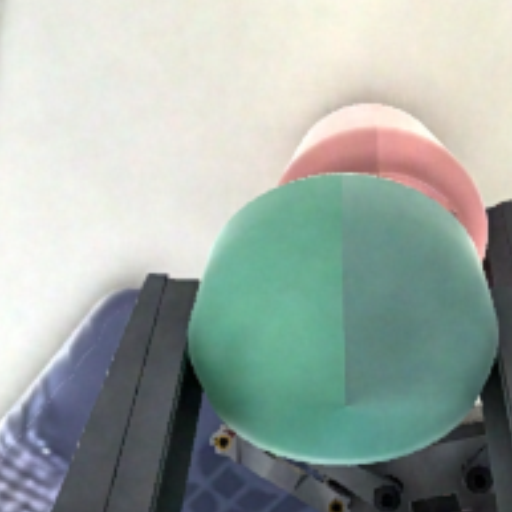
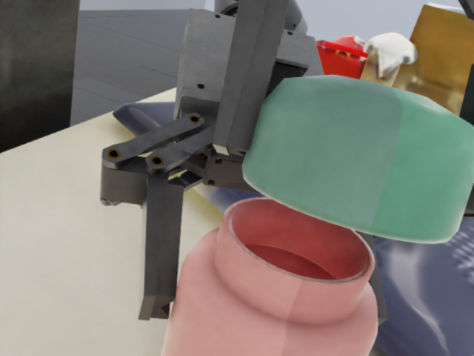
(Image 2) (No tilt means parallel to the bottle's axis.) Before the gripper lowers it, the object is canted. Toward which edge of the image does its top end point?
Left
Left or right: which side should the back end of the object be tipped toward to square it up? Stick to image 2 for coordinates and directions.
Right
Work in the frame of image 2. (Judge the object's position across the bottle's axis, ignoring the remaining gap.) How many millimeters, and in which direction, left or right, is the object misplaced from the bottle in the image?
10 mm, right
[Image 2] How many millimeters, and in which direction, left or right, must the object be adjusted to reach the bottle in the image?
10 mm, left
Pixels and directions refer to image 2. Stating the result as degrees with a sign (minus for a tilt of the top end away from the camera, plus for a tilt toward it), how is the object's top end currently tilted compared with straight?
-12°
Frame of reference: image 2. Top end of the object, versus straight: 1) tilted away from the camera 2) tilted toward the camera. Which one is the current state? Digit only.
1
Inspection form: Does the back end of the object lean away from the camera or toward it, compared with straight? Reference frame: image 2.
The back end leans 12° away from the camera.
